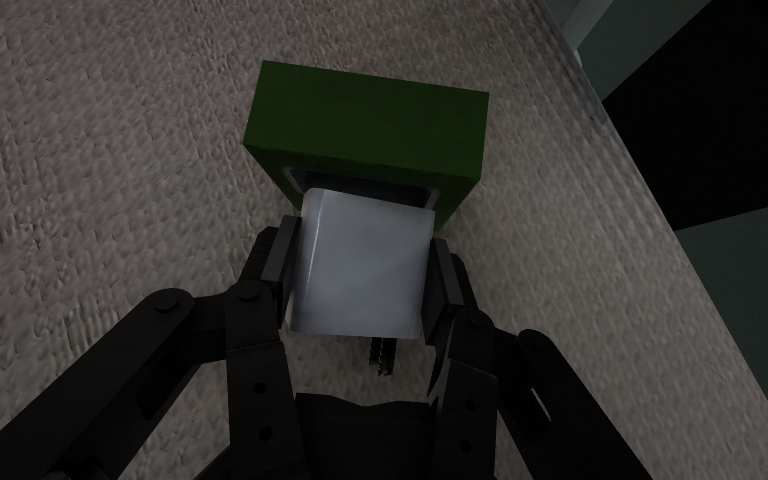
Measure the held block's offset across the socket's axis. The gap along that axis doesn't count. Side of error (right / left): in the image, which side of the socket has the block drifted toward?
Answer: Right

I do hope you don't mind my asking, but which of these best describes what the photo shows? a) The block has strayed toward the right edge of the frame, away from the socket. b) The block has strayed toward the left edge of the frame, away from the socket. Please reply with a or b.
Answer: a

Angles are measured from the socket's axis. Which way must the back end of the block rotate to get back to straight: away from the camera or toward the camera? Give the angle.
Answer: Toward the camera, 8°

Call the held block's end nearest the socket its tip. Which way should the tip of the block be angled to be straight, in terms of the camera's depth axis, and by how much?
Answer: Away from the camera, 8°

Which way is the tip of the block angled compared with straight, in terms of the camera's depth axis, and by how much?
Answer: Toward the camera, 8°
